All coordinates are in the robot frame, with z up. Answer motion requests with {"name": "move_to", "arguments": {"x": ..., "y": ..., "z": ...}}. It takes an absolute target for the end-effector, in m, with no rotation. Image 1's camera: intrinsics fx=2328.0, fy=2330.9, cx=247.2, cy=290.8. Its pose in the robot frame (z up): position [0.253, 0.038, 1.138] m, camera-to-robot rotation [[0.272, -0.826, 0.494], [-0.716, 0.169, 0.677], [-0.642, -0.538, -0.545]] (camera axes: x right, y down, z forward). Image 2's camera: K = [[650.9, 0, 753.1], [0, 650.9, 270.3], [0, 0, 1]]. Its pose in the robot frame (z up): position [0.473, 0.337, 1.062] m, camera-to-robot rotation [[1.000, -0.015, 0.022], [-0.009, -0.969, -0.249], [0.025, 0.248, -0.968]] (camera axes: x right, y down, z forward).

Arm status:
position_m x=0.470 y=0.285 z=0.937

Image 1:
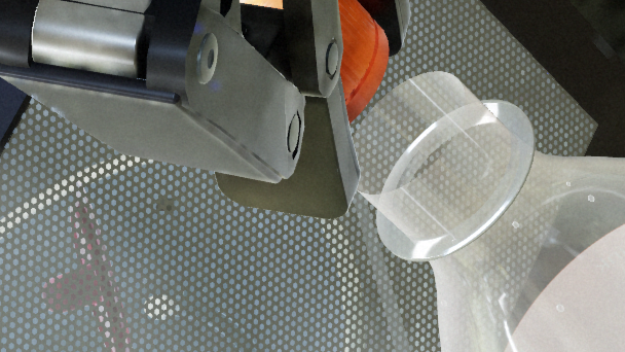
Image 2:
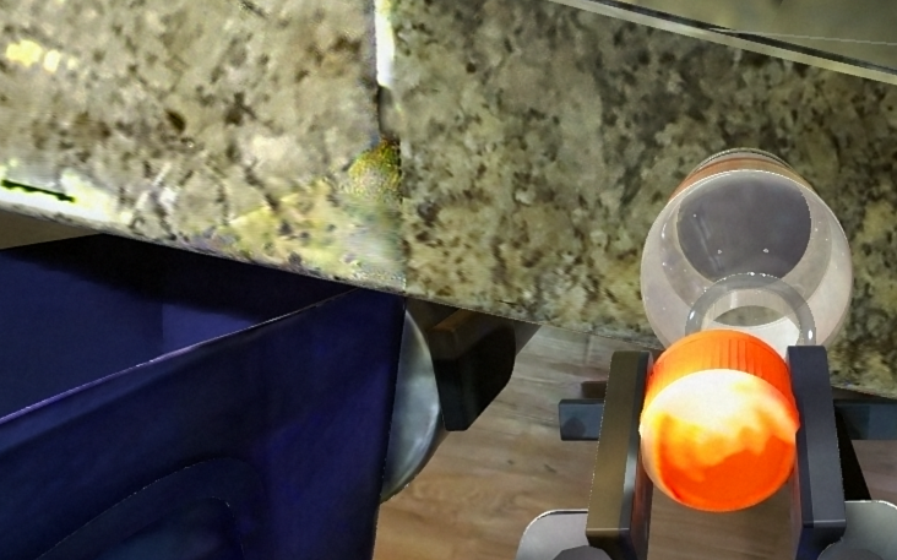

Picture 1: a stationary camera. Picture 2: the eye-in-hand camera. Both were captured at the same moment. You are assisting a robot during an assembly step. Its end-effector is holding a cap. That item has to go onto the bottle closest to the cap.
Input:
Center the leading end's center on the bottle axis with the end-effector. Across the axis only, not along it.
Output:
{"name": "move_to", "arguments": {"x": 0.477, "y": 0.285, "z": 0.937}}
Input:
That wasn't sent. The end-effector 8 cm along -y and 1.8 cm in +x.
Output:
{"name": "move_to", "arguments": {"x": 0.488, "y": 0.205, "z": 0.937}}
